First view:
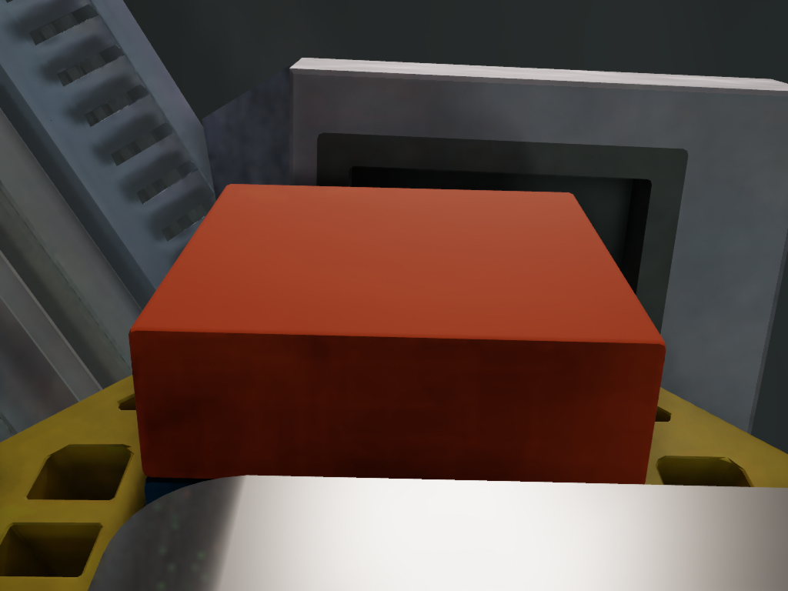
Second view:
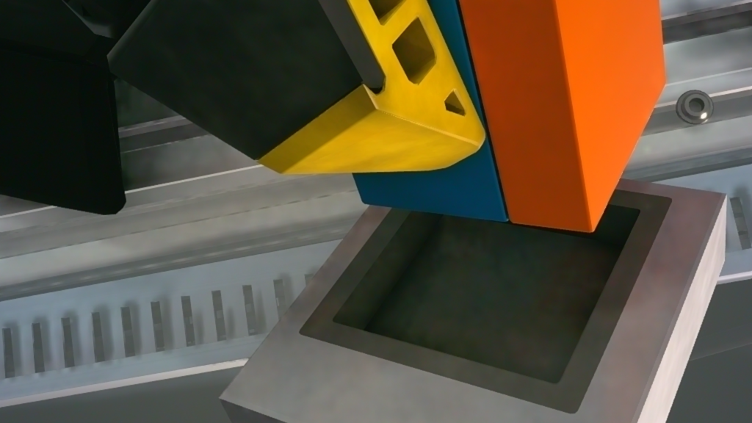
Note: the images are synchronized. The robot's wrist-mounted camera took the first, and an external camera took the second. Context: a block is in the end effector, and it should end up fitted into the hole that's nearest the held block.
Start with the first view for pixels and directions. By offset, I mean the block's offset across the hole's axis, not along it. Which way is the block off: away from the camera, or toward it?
toward
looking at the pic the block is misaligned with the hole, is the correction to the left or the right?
to the right
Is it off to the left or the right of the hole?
left
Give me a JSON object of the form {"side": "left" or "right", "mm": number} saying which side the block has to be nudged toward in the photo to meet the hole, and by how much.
{"side": "right", "mm": 17.7}
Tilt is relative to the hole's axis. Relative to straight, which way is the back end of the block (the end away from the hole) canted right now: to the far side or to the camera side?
Far side
